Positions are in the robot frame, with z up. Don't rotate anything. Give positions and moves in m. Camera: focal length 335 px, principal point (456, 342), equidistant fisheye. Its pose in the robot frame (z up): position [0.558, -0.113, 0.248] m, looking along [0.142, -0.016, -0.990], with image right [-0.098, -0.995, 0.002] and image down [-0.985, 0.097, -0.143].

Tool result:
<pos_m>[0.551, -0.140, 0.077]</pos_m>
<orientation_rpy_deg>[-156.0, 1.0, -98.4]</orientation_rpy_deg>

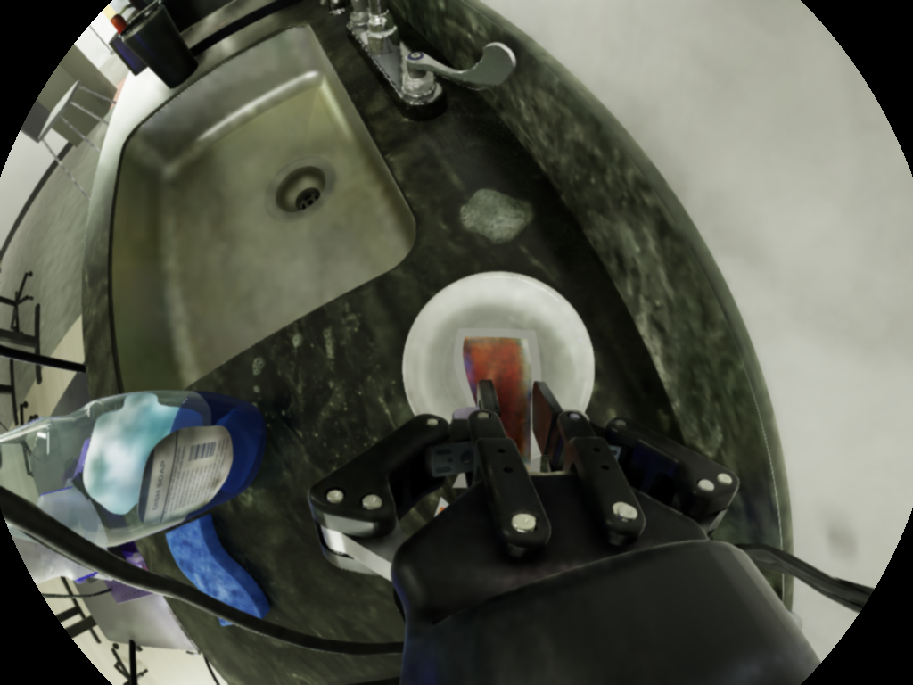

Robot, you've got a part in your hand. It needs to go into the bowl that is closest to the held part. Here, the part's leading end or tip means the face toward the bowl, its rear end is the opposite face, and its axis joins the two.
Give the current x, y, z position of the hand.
[0.551, -0.140, 0.077]
